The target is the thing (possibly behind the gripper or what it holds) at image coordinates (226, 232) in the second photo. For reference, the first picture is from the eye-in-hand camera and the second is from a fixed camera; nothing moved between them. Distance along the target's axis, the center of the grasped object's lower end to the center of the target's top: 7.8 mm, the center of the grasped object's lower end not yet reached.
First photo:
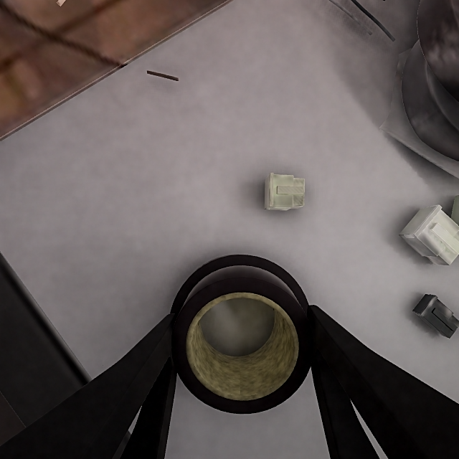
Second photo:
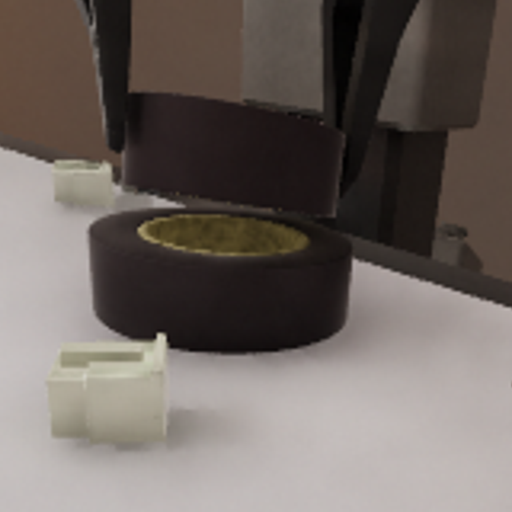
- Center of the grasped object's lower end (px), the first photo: (241, 324)
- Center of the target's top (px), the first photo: (241, 327)
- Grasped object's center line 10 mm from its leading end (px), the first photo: (241, 335)
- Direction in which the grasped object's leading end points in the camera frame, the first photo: [0.03, -0.10, 0.99]
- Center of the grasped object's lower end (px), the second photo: (232, 202)
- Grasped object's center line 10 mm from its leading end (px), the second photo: (236, 158)
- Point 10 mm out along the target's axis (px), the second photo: (227, 190)
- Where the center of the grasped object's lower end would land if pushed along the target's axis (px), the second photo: (231, 236)
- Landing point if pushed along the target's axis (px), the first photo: (239, 320)
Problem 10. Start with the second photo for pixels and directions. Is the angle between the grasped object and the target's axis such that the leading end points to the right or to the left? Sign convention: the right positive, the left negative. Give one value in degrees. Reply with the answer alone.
-4.4
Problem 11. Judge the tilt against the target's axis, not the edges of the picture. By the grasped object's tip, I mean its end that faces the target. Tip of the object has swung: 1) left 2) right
1
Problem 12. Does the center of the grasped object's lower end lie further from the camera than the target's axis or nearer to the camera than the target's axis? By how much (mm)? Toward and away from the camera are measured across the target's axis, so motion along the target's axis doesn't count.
3.1 mm nearer
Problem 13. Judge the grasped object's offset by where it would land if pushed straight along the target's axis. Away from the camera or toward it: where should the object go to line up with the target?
Away from it
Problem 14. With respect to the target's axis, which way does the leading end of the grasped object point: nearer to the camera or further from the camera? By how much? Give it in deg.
10.1 degrees nearer
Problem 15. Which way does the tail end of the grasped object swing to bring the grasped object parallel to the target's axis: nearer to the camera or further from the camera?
Nearer
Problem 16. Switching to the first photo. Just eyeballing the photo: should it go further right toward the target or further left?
It should go further right.
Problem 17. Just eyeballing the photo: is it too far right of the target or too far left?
It's too far left.
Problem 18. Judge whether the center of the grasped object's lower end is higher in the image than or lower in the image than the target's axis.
Higher
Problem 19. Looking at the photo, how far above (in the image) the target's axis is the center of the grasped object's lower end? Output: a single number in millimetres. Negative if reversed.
3.2
